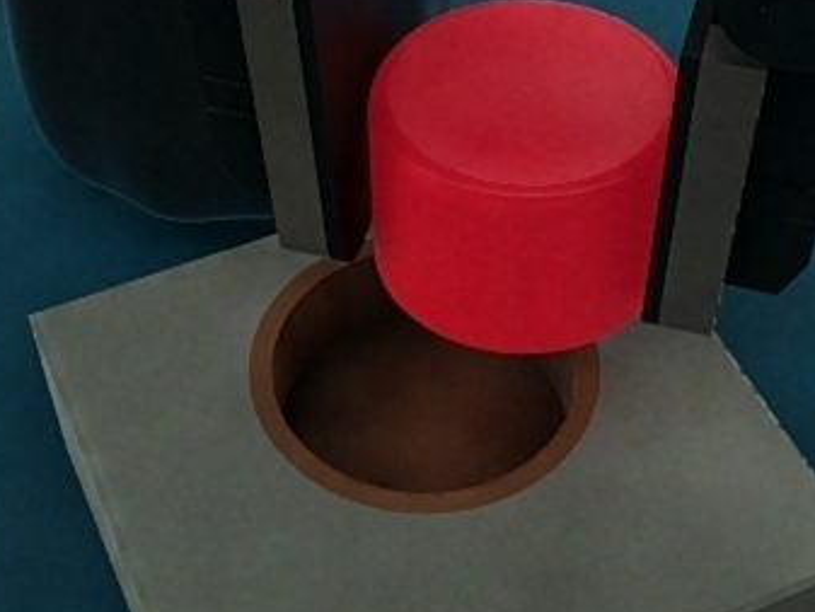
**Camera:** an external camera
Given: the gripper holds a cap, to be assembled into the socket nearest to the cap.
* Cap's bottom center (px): (520, 242)
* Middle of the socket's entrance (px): (424, 364)
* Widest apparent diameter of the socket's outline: 306 px
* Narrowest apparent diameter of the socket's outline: 244 px
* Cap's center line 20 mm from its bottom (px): (527, 91)
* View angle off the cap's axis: 44.9 deg
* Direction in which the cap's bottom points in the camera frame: [0.03, 0.65, 0.76]
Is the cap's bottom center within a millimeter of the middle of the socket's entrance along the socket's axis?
No
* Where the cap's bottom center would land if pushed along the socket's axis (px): (514, 321)
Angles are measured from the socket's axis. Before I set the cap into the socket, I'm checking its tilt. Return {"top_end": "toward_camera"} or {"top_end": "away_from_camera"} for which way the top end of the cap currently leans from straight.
{"top_end": "away_from_camera"}
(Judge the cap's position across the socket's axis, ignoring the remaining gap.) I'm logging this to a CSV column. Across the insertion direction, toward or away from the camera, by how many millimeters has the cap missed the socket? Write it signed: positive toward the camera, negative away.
-6
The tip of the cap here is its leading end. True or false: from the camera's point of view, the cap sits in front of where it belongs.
False
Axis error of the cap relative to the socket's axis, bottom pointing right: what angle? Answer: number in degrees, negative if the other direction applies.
+1.3
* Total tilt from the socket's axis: 3.9 deg
